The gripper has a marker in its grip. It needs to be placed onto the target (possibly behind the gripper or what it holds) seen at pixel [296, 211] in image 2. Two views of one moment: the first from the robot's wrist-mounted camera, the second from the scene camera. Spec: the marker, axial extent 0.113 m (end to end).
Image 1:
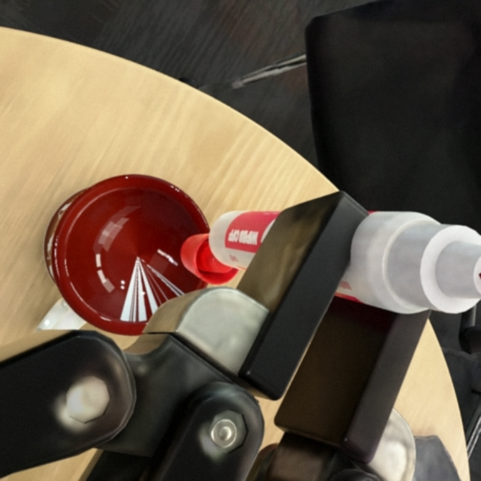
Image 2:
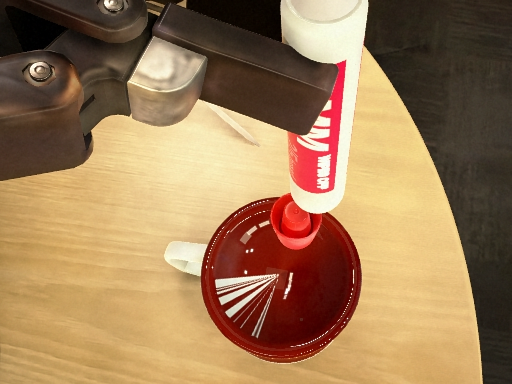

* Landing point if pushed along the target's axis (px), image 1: [221, 237]
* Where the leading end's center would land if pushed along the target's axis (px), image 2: [315, 200]
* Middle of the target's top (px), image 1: [224, 260]
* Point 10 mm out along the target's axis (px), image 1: [235, 262]
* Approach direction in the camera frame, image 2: [0.06, 0.33, 0.94]
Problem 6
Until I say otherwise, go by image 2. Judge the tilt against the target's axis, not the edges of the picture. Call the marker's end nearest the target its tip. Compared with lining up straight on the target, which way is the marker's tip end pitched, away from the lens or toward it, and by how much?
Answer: Toward the lens, 3.7°
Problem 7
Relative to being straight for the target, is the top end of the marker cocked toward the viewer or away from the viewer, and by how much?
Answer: Away from the viewer, 3.7°
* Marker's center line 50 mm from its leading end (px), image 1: [302, 248]
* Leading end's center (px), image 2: [317, 189]
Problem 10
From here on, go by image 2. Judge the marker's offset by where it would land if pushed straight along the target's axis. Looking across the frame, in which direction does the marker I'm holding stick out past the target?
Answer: To the right.
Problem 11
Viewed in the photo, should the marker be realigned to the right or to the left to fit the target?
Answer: Left
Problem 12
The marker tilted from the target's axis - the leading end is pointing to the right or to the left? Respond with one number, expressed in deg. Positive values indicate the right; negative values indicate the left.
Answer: 2.2
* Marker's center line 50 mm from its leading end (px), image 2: [320, 111]
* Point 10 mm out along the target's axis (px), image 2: [296, 202]
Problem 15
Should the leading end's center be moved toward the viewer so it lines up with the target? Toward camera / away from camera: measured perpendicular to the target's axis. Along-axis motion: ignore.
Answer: Yes
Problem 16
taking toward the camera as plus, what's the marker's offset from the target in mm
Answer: -4.7 mm
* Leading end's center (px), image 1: [234, 238]
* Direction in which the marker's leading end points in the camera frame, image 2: [0.09, 0.39, 0.92]
